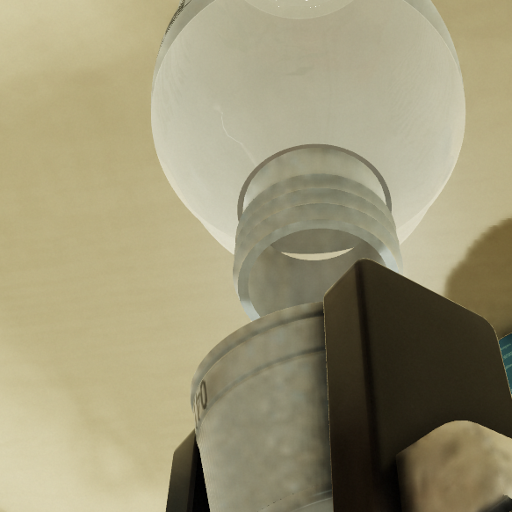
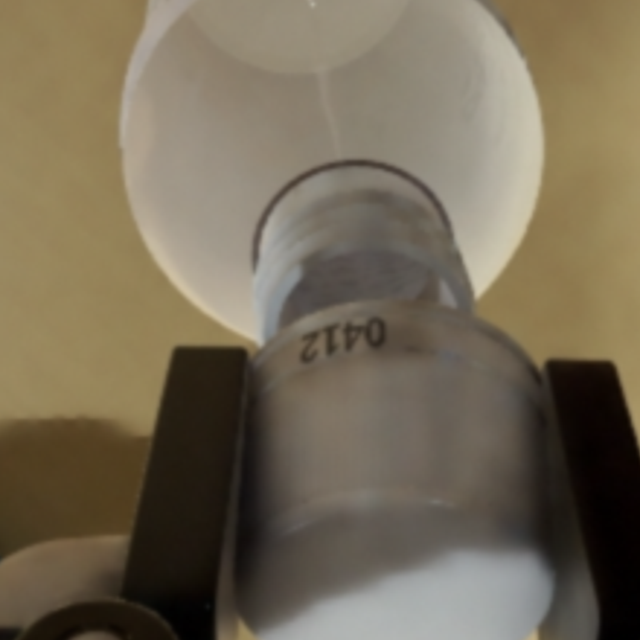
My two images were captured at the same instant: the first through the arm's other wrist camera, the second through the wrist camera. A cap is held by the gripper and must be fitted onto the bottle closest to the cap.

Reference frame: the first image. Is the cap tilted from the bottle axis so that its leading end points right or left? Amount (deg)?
Left, 8°
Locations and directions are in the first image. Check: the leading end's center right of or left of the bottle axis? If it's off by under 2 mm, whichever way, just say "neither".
neither
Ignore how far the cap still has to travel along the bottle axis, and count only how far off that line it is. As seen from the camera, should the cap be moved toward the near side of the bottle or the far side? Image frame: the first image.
far
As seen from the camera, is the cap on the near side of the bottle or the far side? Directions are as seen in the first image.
near
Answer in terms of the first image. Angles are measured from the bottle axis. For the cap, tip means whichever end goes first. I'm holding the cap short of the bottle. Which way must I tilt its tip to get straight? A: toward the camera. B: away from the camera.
B
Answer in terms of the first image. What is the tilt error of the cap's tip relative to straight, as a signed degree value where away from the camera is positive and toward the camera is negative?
-13°
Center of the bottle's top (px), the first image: [319, 286]
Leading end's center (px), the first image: [313, 376]
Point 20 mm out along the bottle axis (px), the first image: [324, 379]
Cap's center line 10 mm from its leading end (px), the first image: [328, 444]
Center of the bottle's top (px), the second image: [369, 333]
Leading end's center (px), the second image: [391, 414]
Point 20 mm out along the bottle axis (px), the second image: [386, 426]
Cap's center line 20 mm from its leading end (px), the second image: [393, 572]
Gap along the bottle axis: 20.8 mm
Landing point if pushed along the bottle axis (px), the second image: [372, 318]
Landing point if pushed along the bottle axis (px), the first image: [309, 279]
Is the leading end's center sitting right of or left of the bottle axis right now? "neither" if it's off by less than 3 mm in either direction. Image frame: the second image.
neither
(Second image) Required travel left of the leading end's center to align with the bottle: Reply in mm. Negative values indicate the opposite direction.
0.7
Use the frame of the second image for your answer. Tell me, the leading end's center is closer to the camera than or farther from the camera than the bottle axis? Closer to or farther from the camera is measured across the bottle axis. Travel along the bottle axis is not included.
Closer
